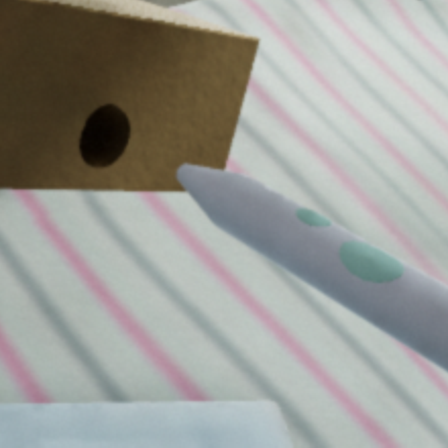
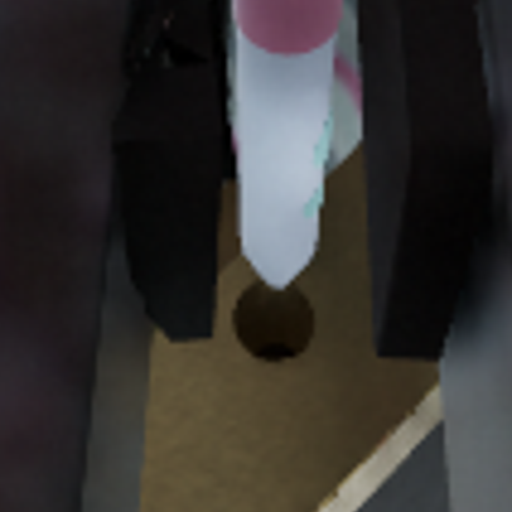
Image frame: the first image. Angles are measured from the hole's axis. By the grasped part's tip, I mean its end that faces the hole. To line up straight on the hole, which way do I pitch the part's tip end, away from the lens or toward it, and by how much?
Toward the lens, 3°
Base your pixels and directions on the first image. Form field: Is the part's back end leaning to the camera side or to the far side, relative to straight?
The back end leans 3° to the camera side.
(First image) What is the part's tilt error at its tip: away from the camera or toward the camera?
The tip is off by 3° away from the camera.
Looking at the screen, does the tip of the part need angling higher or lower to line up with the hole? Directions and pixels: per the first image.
Lower
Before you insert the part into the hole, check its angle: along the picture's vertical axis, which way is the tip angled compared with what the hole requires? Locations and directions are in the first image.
Up
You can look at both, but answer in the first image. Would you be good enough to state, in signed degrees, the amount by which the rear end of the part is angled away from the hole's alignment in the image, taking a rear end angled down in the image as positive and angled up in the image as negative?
+3°
